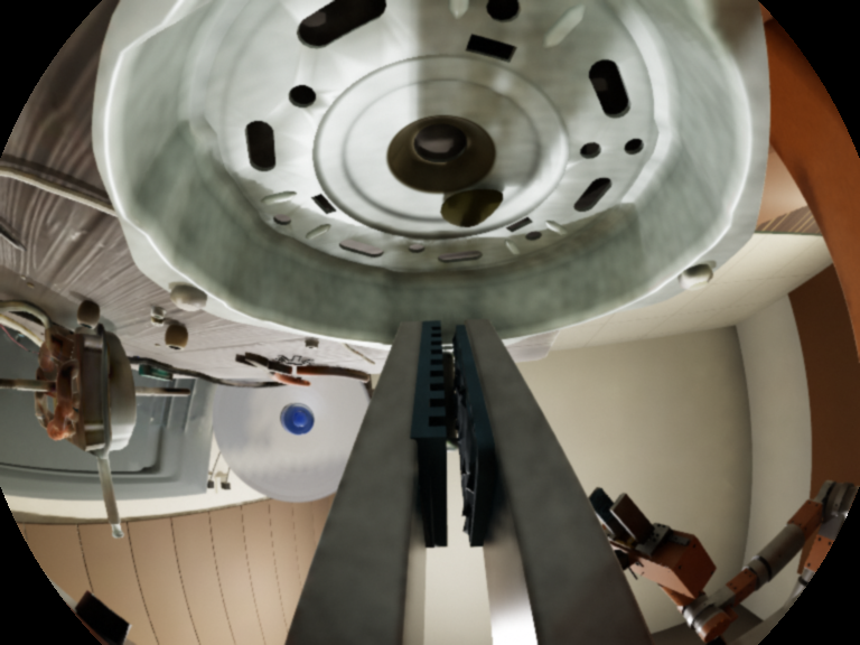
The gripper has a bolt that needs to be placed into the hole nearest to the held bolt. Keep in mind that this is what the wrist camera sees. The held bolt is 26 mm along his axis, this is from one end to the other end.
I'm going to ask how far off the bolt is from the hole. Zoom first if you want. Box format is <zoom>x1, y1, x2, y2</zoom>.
<zoom>360, 320, 550, 510</zoom>
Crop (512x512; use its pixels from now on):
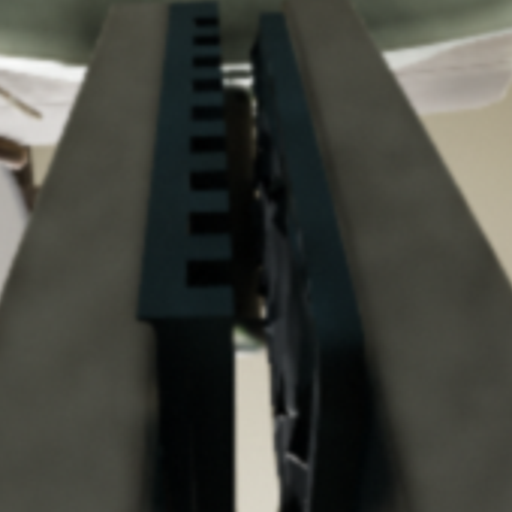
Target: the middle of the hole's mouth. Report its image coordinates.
[234, 74]
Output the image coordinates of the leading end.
[230, 87]
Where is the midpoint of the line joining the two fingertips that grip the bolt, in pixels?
[233, 129]
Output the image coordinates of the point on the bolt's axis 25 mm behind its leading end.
[240, 342]
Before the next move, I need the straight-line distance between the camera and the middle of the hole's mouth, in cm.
8.8 cm
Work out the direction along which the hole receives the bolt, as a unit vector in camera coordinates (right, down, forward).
[-0.03, -0.95, 0.31]
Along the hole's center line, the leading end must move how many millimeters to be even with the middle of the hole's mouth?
2.1 mm
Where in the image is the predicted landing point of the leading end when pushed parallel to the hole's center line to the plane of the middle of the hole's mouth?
[229, 67]
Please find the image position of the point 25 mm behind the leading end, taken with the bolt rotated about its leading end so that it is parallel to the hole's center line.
[242, 343]
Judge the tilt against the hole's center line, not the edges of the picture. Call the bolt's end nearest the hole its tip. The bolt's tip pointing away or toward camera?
away
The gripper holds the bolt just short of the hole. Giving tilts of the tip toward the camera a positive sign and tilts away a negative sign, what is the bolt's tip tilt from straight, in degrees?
-12.2°
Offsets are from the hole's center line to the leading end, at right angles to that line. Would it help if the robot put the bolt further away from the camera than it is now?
Yes
